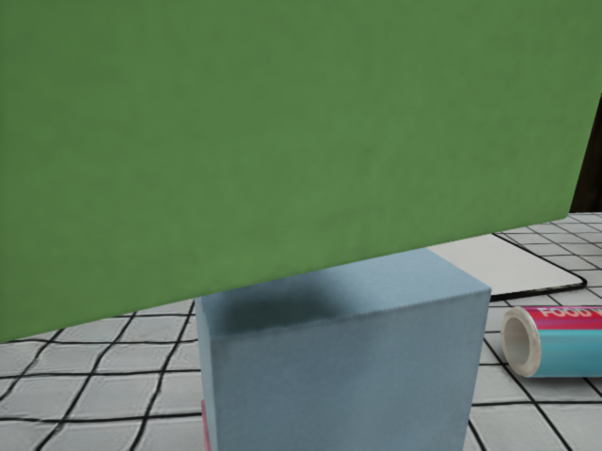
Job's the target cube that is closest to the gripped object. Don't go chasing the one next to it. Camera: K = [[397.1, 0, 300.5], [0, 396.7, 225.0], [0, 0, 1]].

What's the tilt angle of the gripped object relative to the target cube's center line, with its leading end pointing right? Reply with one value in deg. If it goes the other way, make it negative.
+3.8
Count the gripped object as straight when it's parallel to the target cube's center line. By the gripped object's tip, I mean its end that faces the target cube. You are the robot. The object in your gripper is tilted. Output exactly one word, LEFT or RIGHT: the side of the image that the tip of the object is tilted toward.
RIGHT
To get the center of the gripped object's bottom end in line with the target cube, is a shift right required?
Yes
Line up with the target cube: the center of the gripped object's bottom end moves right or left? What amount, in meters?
Right, 0.0154 m
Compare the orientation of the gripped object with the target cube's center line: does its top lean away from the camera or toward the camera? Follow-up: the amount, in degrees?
Toward, 8.0°
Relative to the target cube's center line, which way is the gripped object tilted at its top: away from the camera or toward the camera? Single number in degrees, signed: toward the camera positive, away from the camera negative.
+8.0
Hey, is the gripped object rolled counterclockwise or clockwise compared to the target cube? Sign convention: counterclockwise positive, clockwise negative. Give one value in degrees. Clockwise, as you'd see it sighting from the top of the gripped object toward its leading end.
-2.0
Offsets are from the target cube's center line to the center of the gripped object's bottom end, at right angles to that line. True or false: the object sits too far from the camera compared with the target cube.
False
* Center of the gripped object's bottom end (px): [246, 180]
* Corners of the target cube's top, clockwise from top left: [184, 225], [363, 208], [498, 288], [207, 342]
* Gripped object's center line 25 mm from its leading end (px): [227, 29]
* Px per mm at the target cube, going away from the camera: 1.3
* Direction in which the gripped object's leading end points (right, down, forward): [0.05, 0.89, 0.46]
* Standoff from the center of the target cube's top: 0.0307 m
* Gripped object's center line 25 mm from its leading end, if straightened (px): [240, 30]
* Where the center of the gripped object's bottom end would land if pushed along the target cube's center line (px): [251, 324]
